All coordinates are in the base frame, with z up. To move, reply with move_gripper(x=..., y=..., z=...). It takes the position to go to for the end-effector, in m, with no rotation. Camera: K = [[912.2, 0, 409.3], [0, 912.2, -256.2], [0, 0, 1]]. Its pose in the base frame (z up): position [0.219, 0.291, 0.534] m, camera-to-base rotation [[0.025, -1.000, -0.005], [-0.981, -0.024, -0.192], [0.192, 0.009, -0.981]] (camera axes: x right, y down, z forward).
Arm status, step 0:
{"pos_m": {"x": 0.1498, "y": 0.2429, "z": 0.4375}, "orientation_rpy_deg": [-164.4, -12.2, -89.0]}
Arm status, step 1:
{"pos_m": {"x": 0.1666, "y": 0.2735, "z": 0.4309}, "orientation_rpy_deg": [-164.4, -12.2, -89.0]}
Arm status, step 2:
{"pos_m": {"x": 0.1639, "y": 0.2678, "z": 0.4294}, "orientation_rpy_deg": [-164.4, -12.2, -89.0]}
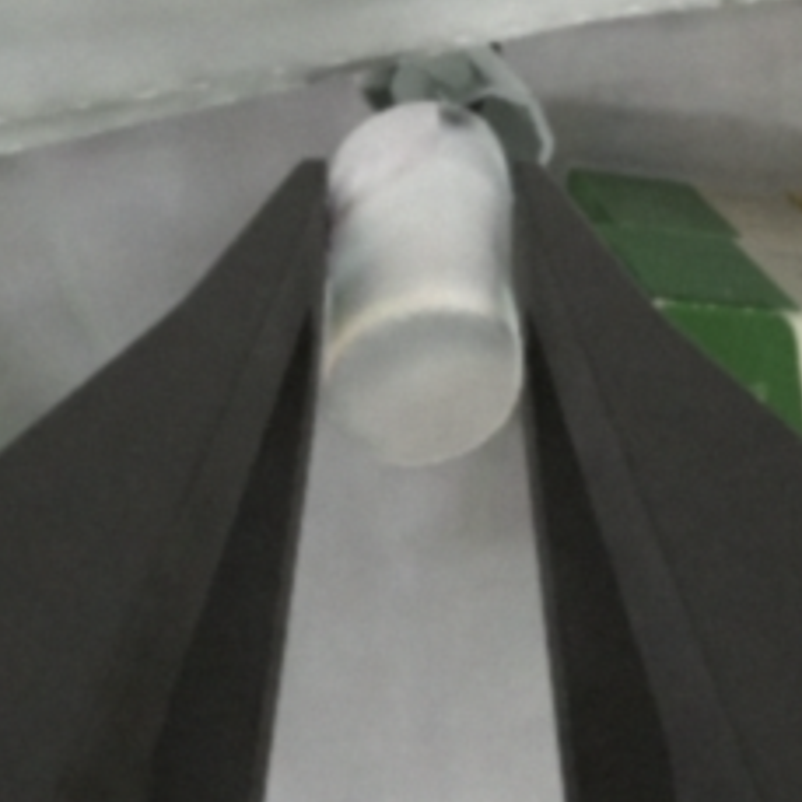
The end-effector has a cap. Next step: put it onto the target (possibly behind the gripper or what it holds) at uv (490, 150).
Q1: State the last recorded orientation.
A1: [-164.4, -12.2, -89.0]

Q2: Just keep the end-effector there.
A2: move_gripper(x=0.1639, y=0.2678, z=0.4294)

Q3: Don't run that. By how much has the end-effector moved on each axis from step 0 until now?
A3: {"x": 0.0141, "y": 0.0249, "z": -0.0081}
